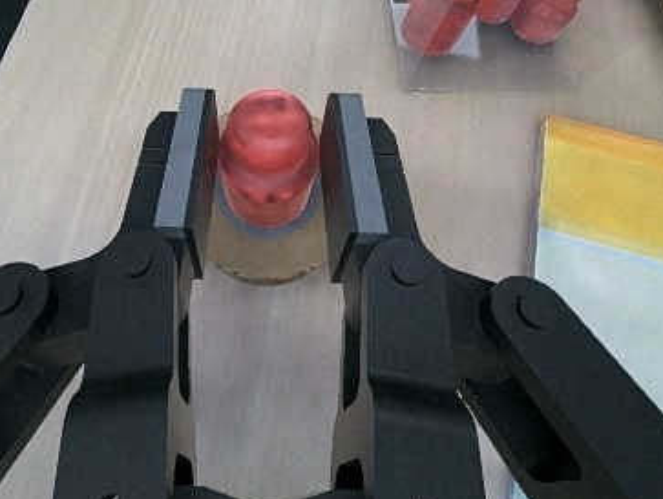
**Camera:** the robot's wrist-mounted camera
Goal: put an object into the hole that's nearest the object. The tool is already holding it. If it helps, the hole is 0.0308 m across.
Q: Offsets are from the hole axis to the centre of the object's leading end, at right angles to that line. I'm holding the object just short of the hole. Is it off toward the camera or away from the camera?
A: It's off toward the camera.
